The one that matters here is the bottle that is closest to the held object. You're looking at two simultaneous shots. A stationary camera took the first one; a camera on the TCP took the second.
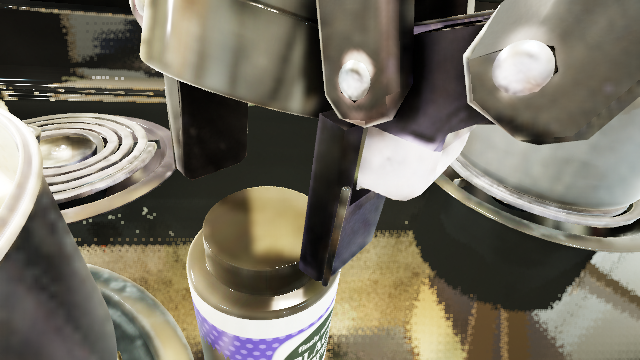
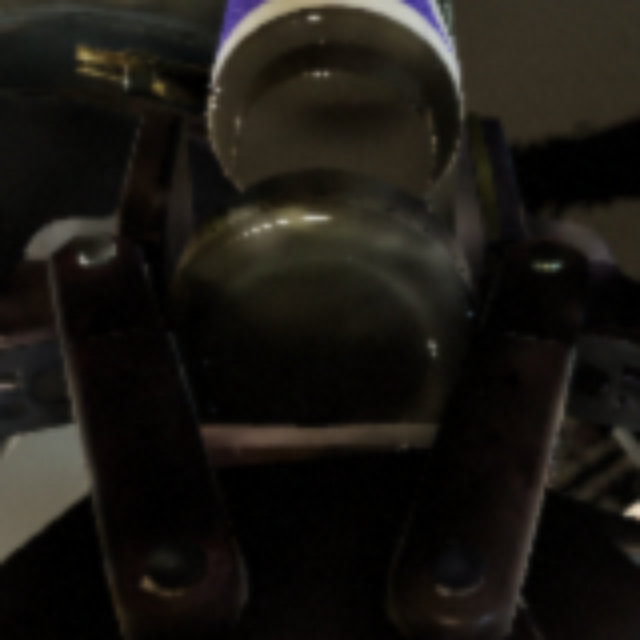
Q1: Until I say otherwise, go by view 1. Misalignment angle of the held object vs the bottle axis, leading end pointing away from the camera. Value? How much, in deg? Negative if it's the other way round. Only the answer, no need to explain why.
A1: -11
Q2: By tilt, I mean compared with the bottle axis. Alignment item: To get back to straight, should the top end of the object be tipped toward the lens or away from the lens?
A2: The top end should be tipped 11° toward the lens.
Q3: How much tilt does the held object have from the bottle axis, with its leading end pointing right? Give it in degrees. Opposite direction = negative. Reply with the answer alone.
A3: -13
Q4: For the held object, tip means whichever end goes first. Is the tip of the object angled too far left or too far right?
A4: Too far left
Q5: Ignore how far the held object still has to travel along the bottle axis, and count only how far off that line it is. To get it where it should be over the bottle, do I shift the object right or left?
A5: right
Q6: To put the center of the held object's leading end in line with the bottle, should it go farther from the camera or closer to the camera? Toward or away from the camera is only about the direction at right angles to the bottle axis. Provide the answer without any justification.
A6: farther
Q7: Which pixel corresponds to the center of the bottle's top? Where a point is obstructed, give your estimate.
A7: (267, 220)
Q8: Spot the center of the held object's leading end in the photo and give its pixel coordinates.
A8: (258, 87)
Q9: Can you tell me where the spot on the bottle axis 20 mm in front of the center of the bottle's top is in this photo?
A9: (267, 158)
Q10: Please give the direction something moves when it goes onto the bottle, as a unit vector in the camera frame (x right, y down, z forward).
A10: [-0.09, 0.83, 0.55]
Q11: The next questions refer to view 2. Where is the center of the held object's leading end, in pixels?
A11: (324, 313)
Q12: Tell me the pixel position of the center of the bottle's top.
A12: (334, 161)
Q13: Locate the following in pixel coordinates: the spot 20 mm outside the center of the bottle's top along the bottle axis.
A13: (331, 231)
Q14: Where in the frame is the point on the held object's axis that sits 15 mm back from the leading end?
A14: (321, 356)
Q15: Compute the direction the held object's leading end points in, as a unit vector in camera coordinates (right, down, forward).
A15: [-0.04, -0.40, 0.92]
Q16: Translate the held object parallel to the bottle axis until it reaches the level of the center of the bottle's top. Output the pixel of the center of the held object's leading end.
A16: (330, 171)
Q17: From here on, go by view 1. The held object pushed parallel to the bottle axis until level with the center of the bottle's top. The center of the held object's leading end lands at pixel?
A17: (259, 222)
